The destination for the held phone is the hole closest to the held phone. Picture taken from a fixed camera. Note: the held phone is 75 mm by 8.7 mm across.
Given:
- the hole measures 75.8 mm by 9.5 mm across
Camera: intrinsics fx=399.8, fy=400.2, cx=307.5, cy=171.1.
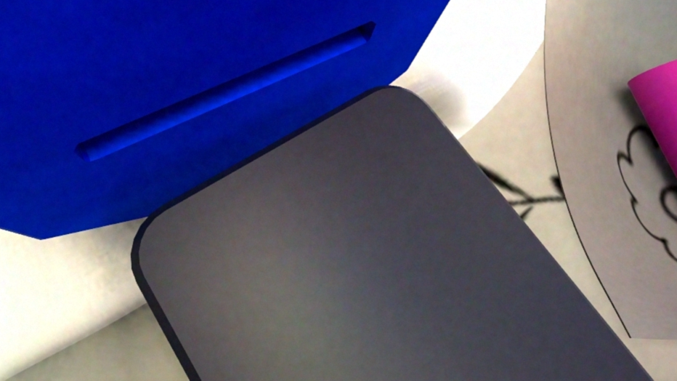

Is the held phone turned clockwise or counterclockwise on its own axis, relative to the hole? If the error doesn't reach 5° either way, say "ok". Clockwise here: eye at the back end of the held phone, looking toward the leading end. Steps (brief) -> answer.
Across its leading end, its midline runs from (140, 222) to (381, 85)
Matched to the hole, that would run from (141, 223) to (382, 83)
So it's rolled about 2° clockwise
Answer: ok
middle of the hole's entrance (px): (240, 87)
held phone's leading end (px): (273, 147)
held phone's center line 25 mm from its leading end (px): (336, 239)
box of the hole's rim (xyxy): [73, 22, 374, 161]
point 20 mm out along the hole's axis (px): (279, 158)
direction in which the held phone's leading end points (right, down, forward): [-0.56, -0.80, 0.21]
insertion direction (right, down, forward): [-0.49, -0.85, 0.22]
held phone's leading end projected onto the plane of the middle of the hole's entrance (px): (240, 87)
